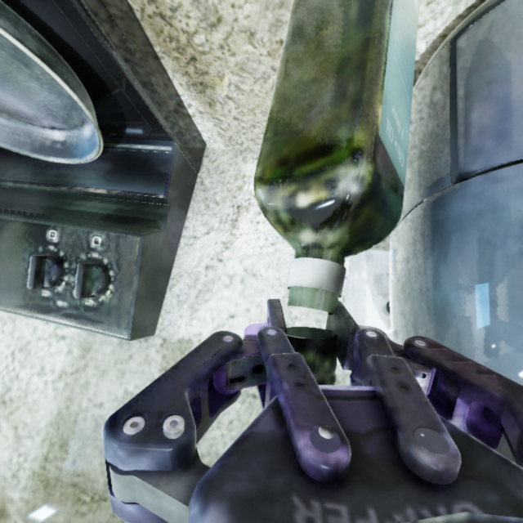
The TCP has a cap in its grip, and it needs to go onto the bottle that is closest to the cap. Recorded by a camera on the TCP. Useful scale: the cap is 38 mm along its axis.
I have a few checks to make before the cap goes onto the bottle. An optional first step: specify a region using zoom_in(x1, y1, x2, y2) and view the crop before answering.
zoom_in(260, 280, 380, 400)
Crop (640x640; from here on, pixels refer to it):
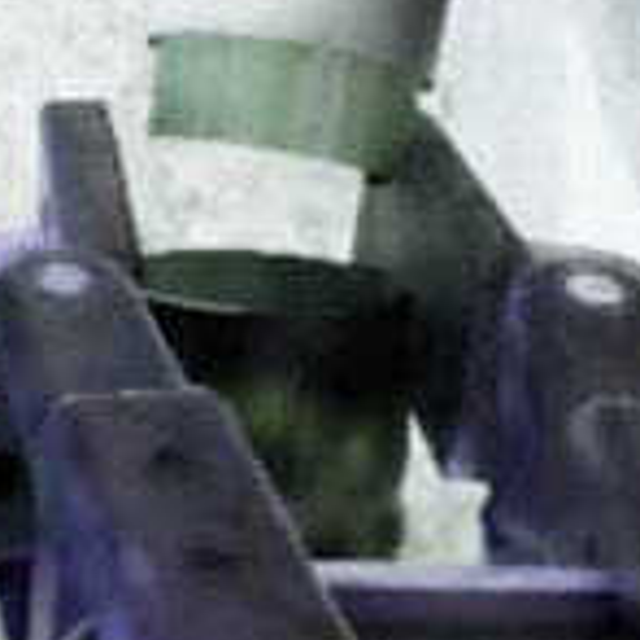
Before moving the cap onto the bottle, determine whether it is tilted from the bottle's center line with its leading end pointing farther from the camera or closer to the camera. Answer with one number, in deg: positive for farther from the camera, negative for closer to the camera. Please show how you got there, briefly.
If it were straight, the cap would be seen about 89° from end-on
It's seen about 101° from end-on
Its rear end leans 101 - 89 = 12° farther from the camera, so its leading end points closer to the camera
Answer: -12
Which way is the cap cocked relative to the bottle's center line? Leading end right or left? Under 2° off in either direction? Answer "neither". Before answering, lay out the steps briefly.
Leading end at [254, 278]
10 mm back along its center line: [251, 380]
If it were straight, that would be at [238, 382]
The difference has a component of 12.4 px right
At about 10.38 px/mm, that's 12.4 / 10.38 = 1.2 mm
Its rear end leans asin(1.2 / 10) = 7° that way, so its leading end points left
Answer: Left
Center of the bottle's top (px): [273, 164]
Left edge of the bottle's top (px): [143, 141]
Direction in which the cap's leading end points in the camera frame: [0.04, -1.00, 0.03]
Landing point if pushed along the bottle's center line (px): [272, 159]
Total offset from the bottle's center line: 5.8 mm
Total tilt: 15°
